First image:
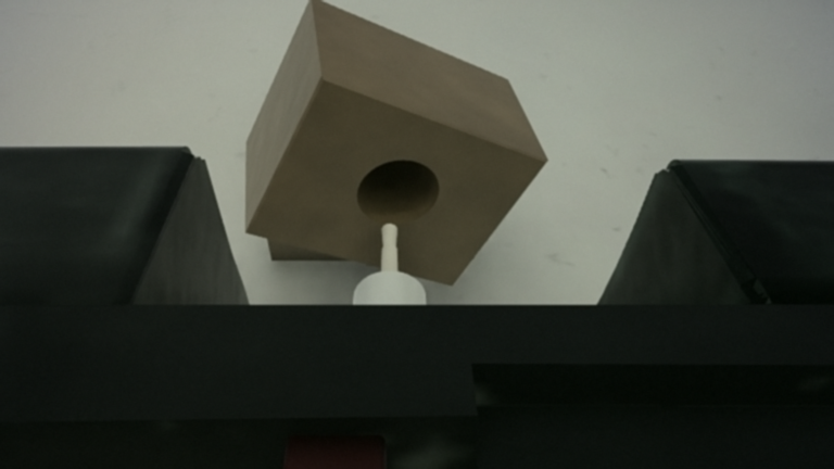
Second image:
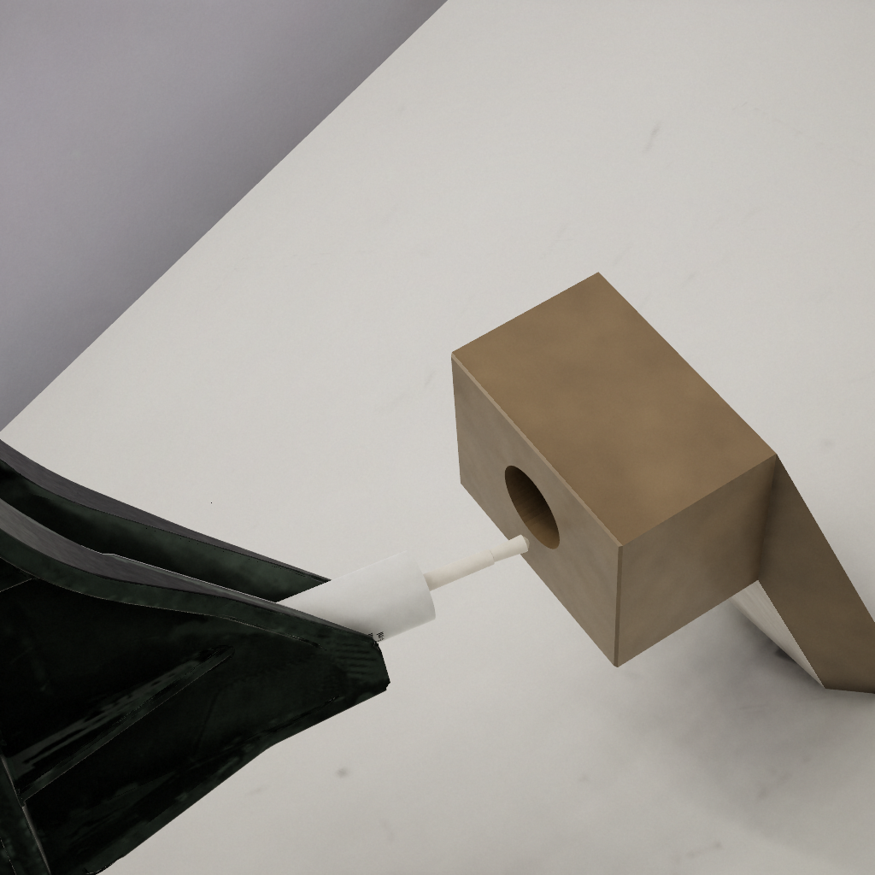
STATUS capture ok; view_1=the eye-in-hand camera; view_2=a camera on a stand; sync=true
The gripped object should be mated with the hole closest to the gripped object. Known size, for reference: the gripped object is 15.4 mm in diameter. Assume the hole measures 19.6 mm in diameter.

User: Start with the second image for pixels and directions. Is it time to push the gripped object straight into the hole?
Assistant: No. Swing the gripped object's tail end 8° down in the image and 4° closer to the camera, pivoting on its leading end. Shift the gripped object 5.7 mm up in the image and 6.7 mm closer to the camera. Then push it straight in.
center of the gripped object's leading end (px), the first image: (389, 227)
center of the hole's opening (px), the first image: (398, 193)
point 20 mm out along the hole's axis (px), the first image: (412, 252)
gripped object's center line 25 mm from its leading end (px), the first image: (389, 298)
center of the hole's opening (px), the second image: (531, 507)
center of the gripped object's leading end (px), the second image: (528, 541)
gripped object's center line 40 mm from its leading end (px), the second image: (352, 612)
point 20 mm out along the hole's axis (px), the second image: (451, 554)
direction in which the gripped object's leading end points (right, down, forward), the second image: [0.91, -0.35, 0.22]
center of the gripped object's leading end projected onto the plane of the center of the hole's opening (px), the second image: (536, 536)
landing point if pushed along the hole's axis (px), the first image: (388, 221)

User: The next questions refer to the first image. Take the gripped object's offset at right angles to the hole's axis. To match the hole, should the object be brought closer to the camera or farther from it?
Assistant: Closer

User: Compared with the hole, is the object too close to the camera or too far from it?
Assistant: Too far

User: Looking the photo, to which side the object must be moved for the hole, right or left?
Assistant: Right

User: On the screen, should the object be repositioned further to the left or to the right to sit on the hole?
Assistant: It should be repositioned further to the right.
